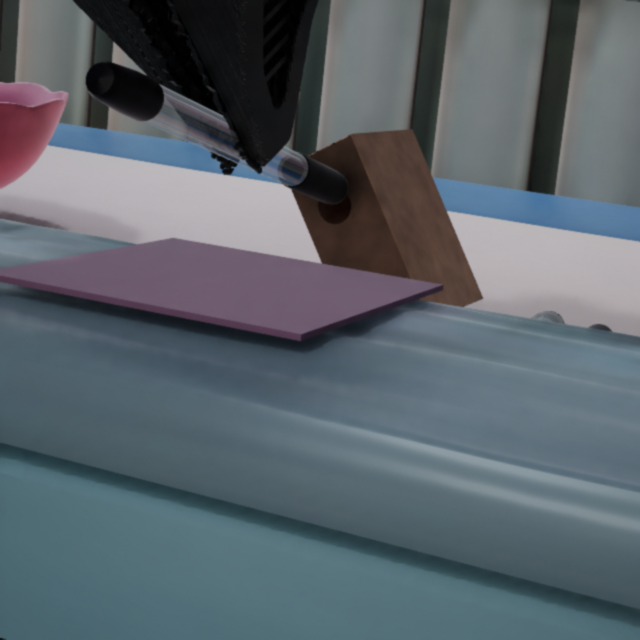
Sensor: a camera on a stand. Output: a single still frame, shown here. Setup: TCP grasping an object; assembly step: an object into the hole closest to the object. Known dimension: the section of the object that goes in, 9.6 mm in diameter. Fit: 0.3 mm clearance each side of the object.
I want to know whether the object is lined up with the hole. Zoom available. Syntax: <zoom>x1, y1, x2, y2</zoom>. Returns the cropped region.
<zoom>280, 150, 390, 260</zoom>
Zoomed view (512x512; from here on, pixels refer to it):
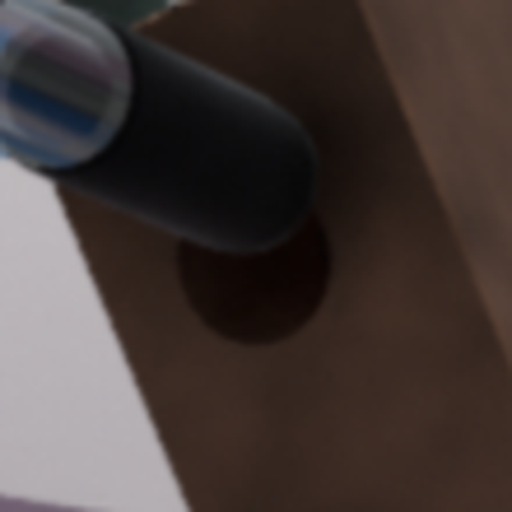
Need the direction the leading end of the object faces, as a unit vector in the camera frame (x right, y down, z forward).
[0.40, 0.10, 0.91]
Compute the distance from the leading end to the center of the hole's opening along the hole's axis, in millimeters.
1.1 mm
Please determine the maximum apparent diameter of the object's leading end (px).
151 px
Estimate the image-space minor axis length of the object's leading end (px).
135 px
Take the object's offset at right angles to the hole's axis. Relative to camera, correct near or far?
Far
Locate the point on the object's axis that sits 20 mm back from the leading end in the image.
(121, 119)
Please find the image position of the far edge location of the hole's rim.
(178, 273)
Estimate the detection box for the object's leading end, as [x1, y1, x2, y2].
[186, 107, 325, 257]
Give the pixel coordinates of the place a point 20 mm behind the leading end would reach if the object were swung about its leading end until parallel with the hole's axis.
(109, 204)
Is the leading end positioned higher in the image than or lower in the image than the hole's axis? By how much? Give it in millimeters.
Higher, 4.7 mm
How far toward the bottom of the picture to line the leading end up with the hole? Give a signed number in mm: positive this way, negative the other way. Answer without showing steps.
4.7
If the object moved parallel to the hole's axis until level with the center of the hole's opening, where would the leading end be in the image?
(263, 181)
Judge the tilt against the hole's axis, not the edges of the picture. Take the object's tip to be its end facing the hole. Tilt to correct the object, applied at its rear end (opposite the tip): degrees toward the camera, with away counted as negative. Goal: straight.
-4°
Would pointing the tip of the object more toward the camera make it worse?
No
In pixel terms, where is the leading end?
(255, 182)
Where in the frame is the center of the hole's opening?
(253, 261)
